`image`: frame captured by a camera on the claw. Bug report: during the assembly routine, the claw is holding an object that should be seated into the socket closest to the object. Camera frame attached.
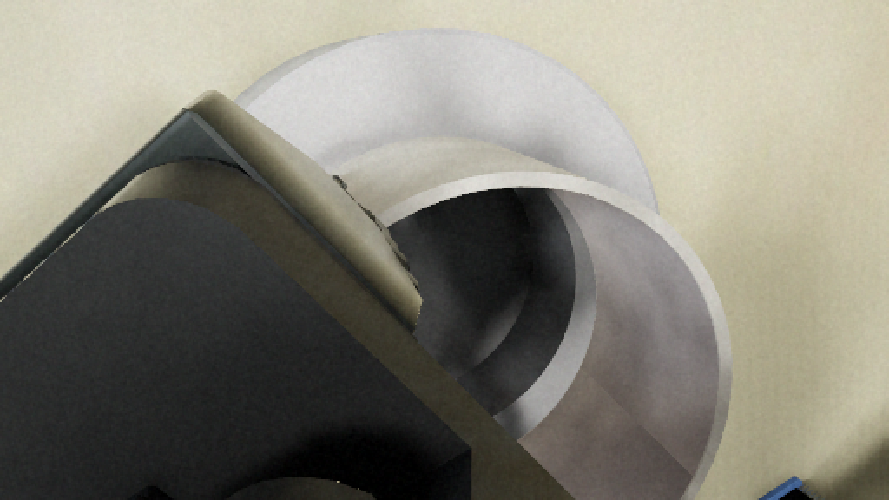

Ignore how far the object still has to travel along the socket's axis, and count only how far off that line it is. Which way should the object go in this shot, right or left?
It should go right.

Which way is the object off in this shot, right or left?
It's off to the left.

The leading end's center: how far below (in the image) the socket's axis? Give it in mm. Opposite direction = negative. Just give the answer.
-7

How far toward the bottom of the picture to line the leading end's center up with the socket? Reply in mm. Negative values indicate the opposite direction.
7
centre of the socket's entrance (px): (441, 298)
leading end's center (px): (437, 319)
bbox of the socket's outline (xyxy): [289, 148, 575, 436]
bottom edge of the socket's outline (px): (441, 434)
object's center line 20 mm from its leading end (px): (461, 354)
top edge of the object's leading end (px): (437, 136)
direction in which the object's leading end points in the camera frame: [-0.24, -0.25, 0.94]
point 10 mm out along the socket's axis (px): (453, 310)
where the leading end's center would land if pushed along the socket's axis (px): (399, 278)
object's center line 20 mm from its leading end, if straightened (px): (468, 352)
